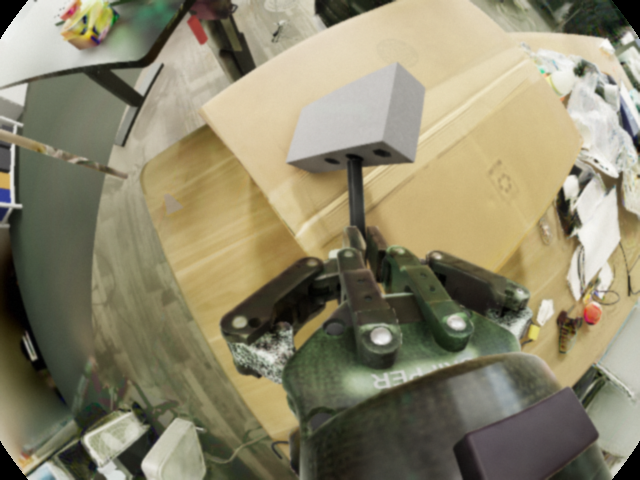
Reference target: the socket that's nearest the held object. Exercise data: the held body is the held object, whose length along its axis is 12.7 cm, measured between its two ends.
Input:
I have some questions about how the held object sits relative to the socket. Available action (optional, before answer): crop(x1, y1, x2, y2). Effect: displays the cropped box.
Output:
crop(310, 130, 410, 230)
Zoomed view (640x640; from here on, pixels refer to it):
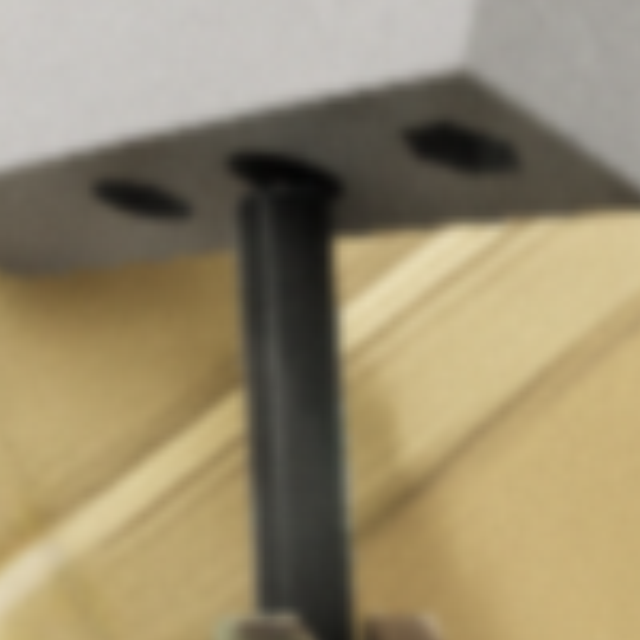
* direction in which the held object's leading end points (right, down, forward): [-0.04, -1.00, 0.00]
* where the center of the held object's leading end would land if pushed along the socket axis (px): (283, 182)
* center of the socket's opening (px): (284, 176)
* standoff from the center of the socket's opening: 1.1 mm

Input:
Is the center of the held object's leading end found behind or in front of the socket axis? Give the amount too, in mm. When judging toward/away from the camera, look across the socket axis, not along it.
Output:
behind, 2.2 mm
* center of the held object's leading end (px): (281, 192)

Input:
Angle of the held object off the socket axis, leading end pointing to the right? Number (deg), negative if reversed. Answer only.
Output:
-17
